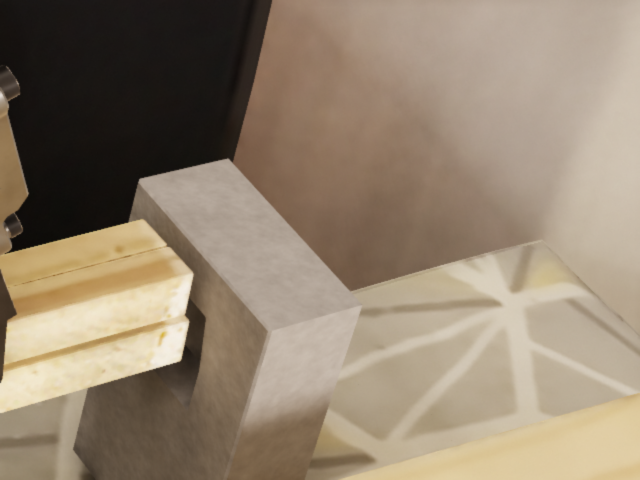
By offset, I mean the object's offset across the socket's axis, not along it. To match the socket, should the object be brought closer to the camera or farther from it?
Farther
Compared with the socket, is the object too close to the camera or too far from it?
Too close
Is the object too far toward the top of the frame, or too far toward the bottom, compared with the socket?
Too far toward the top
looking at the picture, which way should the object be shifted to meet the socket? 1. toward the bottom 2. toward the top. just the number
1
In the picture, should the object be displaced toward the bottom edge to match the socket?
Yes
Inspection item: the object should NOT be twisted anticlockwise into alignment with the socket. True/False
True
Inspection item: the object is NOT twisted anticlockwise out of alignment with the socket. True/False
False
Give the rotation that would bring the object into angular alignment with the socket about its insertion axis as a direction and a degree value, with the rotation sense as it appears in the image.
clockwise 3 deg
